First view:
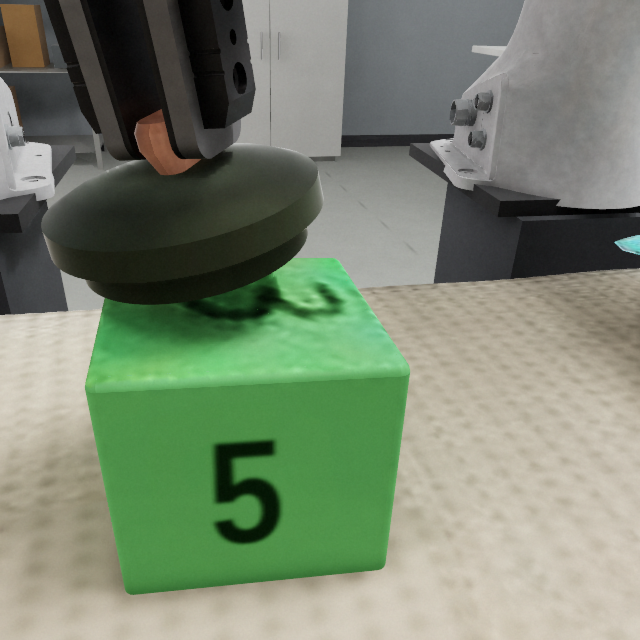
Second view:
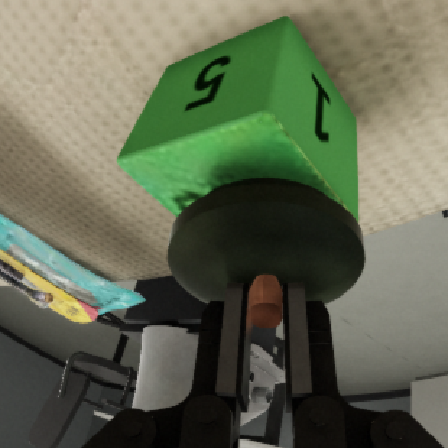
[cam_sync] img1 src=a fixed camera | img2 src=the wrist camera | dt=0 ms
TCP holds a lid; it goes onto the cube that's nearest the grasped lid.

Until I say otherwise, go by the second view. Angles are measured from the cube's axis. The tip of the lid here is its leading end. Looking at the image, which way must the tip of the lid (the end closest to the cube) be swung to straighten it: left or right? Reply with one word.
right

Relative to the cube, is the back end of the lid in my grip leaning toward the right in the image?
Yes

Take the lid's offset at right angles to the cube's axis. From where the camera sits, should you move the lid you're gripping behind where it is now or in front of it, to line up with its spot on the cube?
In front

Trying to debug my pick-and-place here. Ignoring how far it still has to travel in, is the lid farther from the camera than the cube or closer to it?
Farther

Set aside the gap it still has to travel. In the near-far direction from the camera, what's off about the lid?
It's too far from the camera.

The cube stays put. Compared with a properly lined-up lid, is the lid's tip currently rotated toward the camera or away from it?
The tip is rotated 8° away from the camera.

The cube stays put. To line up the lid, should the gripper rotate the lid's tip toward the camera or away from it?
Rotate the tip 8° toward the camera.

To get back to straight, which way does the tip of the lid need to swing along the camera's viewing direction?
Toward the camera

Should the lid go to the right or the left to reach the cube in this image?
The left

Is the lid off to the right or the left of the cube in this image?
The right
